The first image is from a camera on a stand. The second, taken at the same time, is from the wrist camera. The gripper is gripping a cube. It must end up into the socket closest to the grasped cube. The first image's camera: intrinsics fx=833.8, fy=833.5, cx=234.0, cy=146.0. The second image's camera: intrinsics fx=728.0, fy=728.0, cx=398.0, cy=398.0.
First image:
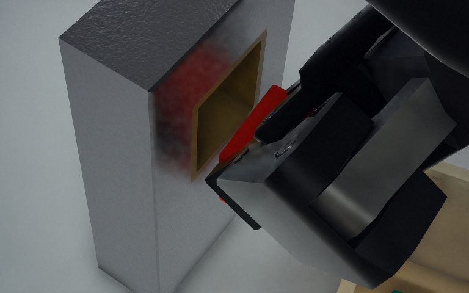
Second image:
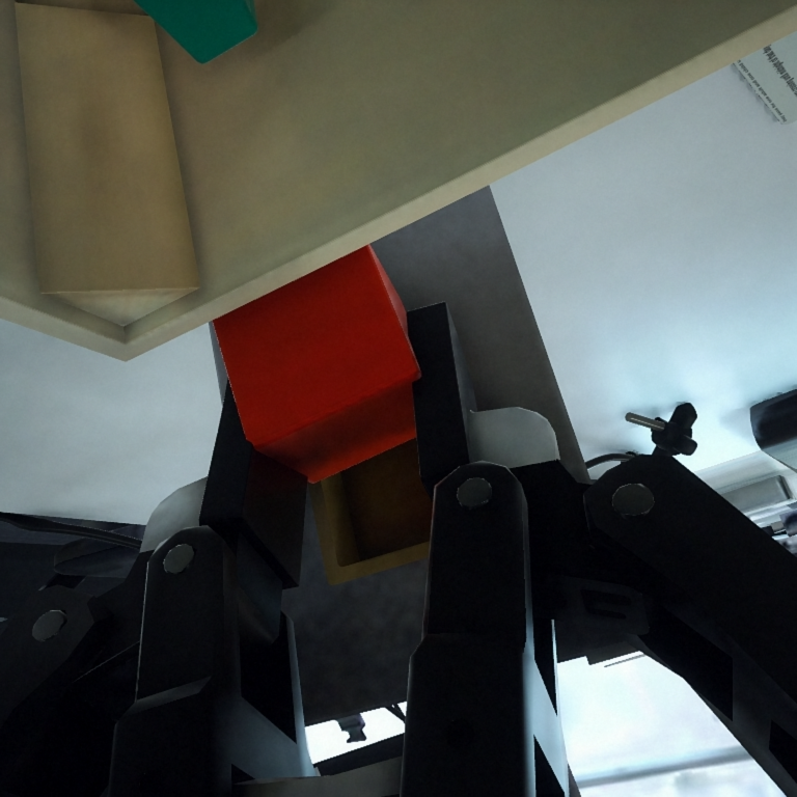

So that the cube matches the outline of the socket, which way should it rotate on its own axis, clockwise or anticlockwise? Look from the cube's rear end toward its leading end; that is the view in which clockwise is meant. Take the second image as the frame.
Clockwise

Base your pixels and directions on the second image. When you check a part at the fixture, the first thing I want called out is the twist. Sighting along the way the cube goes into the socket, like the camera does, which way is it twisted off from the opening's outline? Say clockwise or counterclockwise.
counterclockwise

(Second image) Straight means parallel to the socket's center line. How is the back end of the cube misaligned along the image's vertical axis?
Tilted up

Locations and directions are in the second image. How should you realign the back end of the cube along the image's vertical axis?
Tilt it down

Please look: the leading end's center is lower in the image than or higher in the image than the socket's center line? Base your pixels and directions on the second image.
Higher

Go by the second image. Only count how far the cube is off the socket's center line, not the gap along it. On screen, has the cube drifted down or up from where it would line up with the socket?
Up

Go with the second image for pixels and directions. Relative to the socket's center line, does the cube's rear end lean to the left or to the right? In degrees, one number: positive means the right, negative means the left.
-1.7

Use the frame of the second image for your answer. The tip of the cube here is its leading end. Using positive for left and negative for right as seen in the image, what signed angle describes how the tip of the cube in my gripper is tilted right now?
-1.7°

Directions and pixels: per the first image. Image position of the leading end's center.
(244, 142)

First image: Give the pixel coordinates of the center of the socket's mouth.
(228, 107)

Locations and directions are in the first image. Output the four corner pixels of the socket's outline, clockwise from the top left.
(261, 39), (253, 107), (196, 173), (198, 107)

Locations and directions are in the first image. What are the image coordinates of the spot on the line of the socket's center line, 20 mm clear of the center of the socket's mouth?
(286, 141)

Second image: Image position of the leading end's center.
(356, 387)

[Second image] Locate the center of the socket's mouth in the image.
(395, 466)

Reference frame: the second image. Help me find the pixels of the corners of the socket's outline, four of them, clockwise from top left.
(306, 415), (448, 370), (493, 524), (338, 567)

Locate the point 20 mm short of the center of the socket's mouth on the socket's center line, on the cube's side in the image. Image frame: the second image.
(368, 442)

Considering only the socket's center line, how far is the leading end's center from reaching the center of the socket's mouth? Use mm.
5.1 mm

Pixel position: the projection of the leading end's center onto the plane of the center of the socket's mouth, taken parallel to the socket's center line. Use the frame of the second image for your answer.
(363, 395)

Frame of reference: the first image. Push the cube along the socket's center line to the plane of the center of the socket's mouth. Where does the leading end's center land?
(230, 134)

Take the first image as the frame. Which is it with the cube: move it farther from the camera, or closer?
Move it closer to the camera, 15.3 mm.
